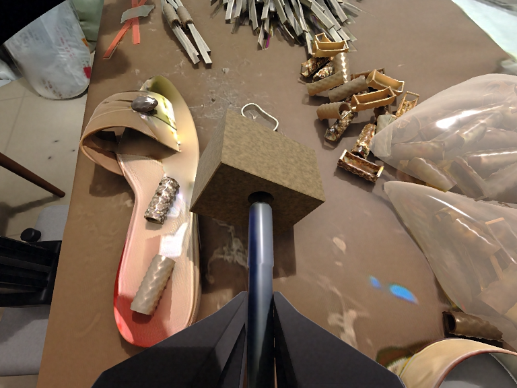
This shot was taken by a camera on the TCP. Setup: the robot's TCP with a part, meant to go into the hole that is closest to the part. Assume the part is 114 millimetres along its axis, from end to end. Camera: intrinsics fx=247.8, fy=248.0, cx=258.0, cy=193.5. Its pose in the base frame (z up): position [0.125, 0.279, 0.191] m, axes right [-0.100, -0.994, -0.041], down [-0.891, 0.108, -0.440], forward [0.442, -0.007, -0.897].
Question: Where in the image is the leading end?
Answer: (260, 205)
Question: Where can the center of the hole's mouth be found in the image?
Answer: (260, 199)
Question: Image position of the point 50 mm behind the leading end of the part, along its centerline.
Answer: (260, 299)
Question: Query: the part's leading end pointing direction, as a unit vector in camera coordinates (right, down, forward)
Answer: [0.00, -0.85, 0.52]
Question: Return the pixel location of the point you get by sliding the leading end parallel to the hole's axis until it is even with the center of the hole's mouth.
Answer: (260, 203)
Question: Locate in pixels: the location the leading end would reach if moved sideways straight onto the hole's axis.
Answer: (260, 201)
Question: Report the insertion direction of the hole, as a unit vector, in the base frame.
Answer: [0.98, -0.08, -0.20]
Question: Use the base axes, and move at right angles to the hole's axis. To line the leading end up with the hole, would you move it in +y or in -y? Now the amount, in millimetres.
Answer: 0 mm
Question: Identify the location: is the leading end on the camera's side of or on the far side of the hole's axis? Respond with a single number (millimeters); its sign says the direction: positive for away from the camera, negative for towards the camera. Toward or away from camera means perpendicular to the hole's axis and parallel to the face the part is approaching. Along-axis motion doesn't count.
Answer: 4
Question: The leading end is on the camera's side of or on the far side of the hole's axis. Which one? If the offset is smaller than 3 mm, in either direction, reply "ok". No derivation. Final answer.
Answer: far side
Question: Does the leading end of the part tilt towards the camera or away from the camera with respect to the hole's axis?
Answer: towards
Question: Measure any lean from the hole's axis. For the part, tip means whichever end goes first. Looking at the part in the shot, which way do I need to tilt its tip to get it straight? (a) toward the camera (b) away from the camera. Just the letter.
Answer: b
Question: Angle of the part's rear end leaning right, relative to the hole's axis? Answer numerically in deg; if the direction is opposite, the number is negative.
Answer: -1
